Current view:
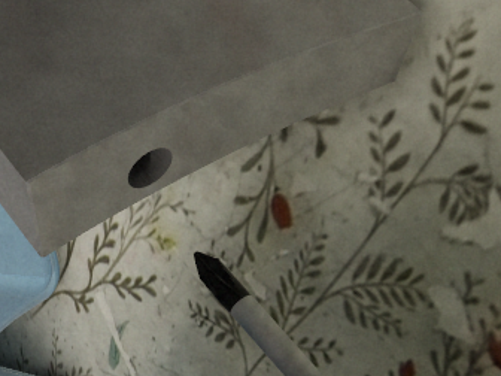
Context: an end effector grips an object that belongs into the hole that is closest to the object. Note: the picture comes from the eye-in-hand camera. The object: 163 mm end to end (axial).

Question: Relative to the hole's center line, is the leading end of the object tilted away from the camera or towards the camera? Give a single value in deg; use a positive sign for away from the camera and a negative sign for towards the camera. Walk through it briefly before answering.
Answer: If it were straight, the object would be seen about 63° from end-on
It's seen about 64° from end-on
Its tail end leans 64 - 63 = 1° away from the camera, so its leading end points towards the camera
Answer: -1
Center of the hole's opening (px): [150, 168]
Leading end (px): [195, 253]
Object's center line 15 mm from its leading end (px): [242, 306]
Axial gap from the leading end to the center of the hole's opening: 23.6 mm
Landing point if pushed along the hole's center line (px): [130, 178]
